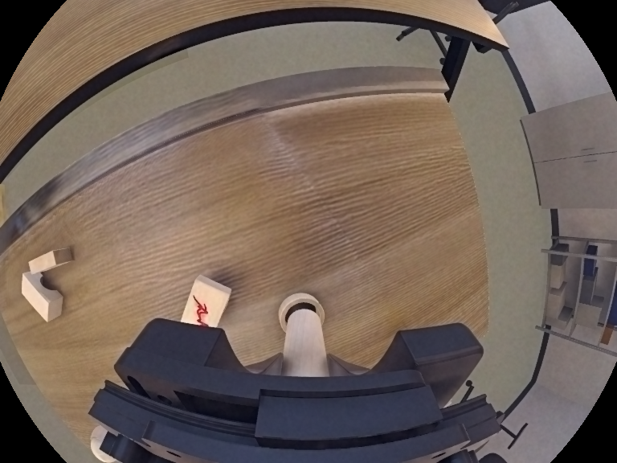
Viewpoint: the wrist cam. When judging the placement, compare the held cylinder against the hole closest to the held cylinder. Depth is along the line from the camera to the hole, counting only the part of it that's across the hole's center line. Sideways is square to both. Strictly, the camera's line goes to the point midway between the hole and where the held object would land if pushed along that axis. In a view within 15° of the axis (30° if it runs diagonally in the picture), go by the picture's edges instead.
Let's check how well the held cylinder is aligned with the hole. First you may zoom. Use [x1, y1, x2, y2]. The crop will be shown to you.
[240, 300, 360, 420]
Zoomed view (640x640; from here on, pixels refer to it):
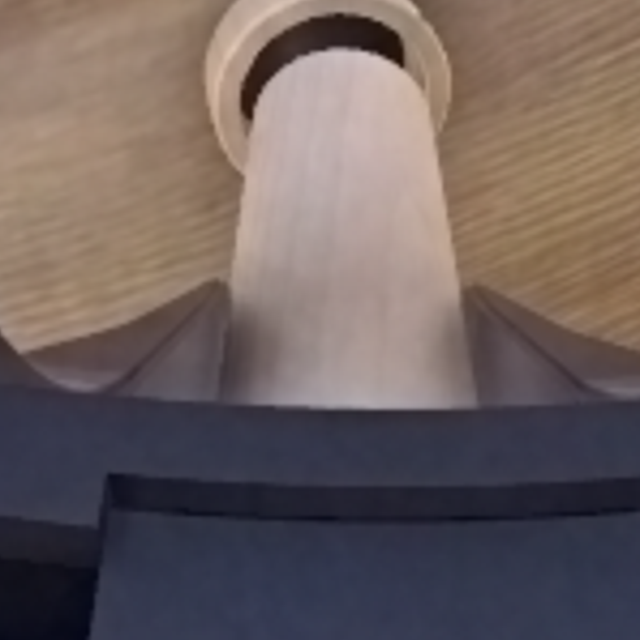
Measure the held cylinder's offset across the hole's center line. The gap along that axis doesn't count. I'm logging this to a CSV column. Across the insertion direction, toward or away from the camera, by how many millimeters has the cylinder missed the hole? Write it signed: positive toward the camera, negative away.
-1.7
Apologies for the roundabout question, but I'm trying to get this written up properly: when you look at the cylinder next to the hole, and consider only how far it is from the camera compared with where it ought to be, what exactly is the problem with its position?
It's too far from the camera
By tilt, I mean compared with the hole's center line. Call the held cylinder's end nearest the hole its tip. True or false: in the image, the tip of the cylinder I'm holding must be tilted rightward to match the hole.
False
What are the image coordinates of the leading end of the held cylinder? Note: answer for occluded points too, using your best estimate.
(341, 127)
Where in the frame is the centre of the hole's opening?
(334, 101)
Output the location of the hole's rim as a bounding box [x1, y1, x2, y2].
[238, 13, 428, 184]
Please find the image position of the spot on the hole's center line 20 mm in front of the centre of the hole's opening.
(359, 151)
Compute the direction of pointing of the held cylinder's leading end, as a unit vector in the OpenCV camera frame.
[-0.02, -0.09, 1.00]
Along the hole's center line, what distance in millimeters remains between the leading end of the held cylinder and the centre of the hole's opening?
7.0 mm
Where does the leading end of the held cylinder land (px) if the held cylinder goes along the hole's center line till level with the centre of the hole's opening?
(333, 111)
